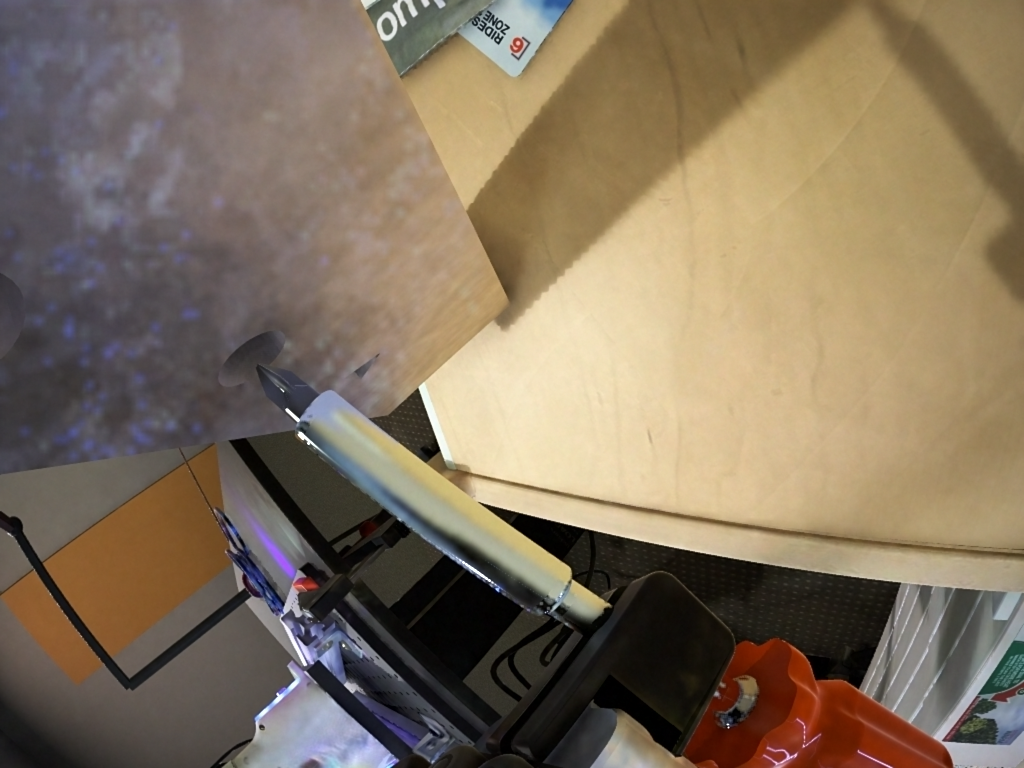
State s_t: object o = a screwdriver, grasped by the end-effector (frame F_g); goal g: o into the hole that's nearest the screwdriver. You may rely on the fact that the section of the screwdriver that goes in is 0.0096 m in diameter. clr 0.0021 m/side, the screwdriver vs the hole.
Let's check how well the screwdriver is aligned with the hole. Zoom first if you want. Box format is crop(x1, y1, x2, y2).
crop(150, 240, 440, 530)
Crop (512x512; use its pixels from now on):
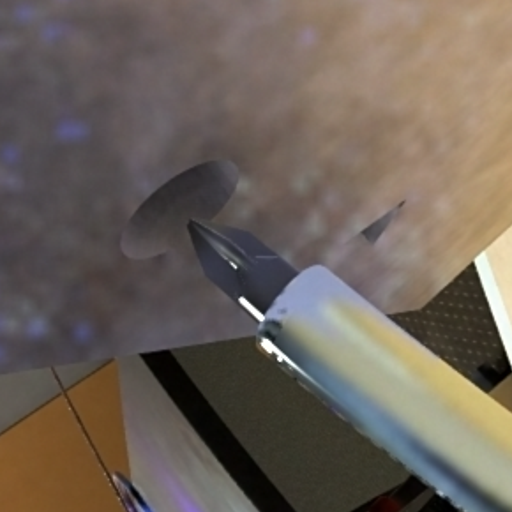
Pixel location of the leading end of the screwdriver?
(190, 221)
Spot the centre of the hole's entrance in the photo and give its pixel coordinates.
(180, 210)
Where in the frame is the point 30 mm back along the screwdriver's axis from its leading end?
(438, 425)
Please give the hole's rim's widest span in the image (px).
143 px
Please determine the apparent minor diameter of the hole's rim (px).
58 px
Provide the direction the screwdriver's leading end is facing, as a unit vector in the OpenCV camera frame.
[-0.80, -0.60, 0.00]
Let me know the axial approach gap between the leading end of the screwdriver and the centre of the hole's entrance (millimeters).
1.6 mm
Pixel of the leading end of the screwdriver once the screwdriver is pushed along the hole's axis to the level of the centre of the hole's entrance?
(181, 208)
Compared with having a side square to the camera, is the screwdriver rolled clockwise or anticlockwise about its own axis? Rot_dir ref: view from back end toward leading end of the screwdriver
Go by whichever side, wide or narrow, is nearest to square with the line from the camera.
anticlockwise
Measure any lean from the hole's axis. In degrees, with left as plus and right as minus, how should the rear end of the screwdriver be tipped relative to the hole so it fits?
+12.1°
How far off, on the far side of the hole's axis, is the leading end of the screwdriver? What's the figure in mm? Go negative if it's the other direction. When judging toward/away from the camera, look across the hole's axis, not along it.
-0.3
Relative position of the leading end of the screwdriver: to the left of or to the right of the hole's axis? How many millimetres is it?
right, 0.2 mm
